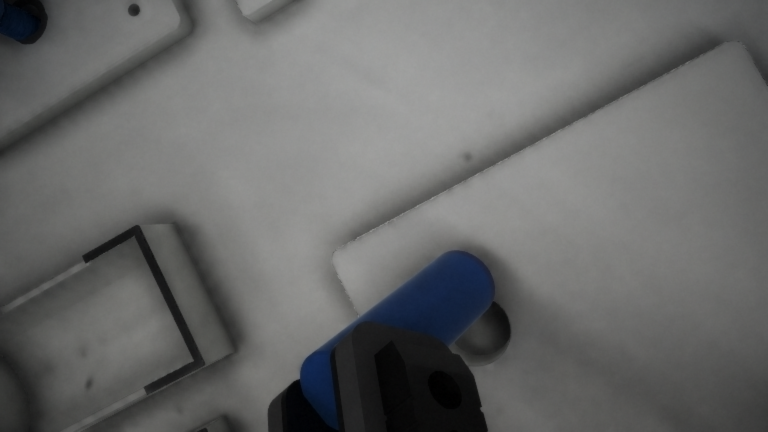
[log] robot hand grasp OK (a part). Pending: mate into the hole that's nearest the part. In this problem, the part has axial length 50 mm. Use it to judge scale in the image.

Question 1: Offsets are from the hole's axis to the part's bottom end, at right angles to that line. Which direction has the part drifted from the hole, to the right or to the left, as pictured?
It has drifted to the left.

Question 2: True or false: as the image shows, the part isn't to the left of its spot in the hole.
False

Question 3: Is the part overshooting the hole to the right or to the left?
left

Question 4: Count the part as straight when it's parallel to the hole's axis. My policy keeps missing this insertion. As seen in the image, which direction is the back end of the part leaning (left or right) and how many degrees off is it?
Left, 20 degrees

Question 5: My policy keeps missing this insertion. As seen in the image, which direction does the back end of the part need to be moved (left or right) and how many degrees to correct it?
Right, 20 degrees

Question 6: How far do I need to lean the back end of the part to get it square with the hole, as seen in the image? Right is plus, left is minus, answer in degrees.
20°

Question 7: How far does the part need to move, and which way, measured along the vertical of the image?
11.8 mm toward the bottom

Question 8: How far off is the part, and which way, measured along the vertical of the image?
11.8 mm toward the top

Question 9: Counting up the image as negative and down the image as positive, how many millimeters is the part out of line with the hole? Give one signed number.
-11.8 mm

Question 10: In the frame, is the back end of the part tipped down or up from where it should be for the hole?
down
